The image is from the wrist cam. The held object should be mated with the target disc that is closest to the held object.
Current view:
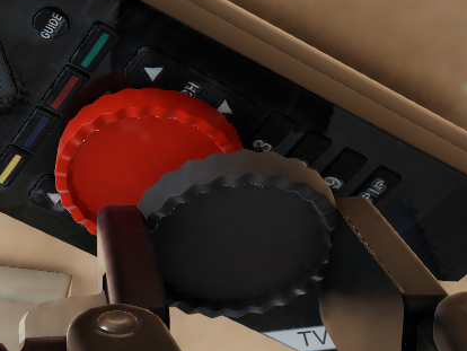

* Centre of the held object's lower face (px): [230, 222]
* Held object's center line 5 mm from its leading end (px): [235, 246]
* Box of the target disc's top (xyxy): [54, 108, 246, 250]
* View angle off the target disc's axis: 42 degrees
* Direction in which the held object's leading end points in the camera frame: [-0.02, -0.65, 0.76]
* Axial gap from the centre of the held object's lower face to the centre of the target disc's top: 12.4 mm
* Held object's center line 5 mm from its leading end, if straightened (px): [231, 244]
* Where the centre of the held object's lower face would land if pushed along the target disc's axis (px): [227, 172]
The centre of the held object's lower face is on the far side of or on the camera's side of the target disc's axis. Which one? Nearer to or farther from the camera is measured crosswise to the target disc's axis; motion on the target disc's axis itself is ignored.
Camera's side
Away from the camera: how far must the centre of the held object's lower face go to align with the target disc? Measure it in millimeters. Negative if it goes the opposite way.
2.5
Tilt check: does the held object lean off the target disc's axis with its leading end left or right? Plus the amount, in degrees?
7 degrees left
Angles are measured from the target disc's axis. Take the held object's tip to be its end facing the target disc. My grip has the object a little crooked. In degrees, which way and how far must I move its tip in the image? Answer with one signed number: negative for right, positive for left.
-7°
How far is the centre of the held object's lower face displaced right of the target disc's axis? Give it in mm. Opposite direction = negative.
13.3
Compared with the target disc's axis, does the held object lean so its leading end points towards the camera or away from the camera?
Towards
